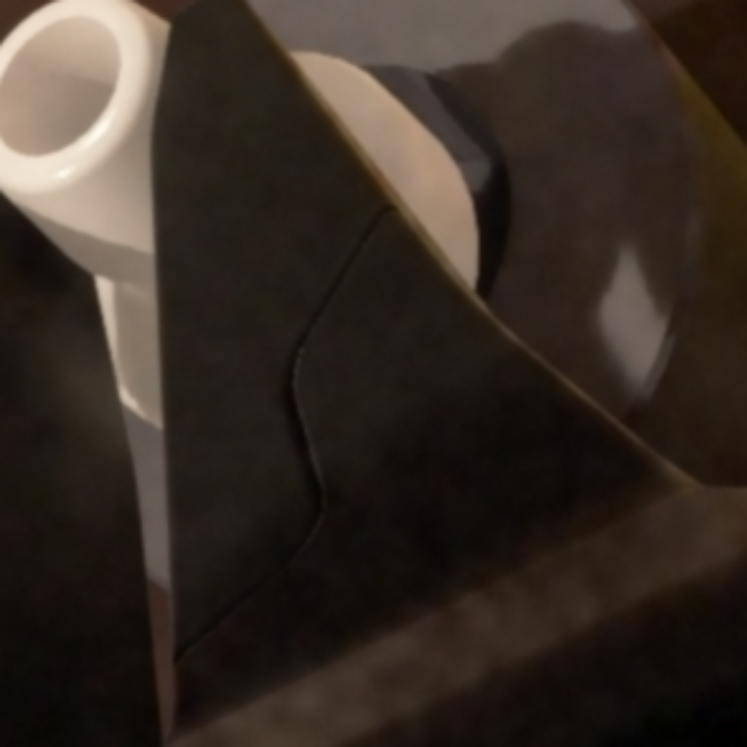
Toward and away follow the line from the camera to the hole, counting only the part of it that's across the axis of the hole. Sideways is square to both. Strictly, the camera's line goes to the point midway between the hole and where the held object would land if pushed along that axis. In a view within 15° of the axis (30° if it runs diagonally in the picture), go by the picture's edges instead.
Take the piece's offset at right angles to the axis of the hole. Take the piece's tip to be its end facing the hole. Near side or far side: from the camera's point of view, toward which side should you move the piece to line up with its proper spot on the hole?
Far side
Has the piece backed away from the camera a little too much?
No
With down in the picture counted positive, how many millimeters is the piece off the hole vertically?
4 mm
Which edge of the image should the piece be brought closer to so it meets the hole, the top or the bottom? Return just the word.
top
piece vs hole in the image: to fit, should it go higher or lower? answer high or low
high
